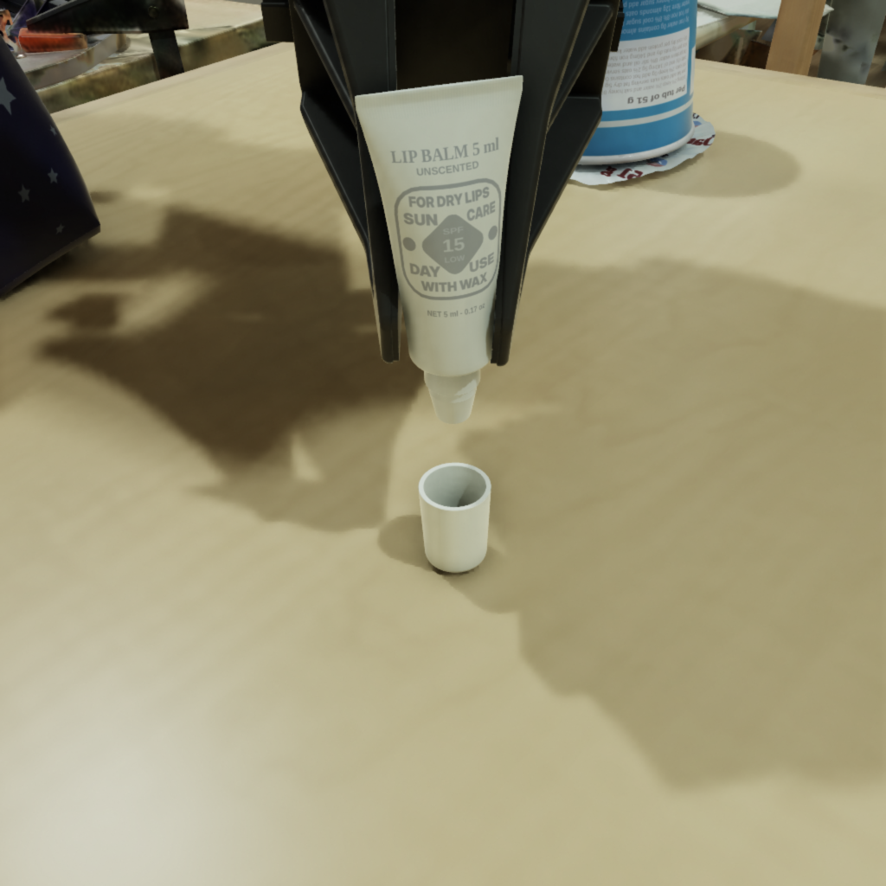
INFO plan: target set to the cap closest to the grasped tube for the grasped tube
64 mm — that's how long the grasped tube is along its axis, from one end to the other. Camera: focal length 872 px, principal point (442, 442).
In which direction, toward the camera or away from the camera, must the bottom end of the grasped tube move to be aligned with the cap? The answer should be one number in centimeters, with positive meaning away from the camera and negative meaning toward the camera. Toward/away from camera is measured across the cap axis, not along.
-0.2
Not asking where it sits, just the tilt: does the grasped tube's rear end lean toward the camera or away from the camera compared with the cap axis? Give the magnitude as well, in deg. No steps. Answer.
5° toward
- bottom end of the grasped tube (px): (453, 414)
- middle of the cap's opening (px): (454, 485)
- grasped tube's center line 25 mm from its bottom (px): (449, 308)
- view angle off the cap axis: 49°
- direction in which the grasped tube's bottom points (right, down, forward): [0.04, 0.73, 0.69]
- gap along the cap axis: 1.7 cm
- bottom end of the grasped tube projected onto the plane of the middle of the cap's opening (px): (455, 480)
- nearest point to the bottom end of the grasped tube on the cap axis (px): (452, 419)
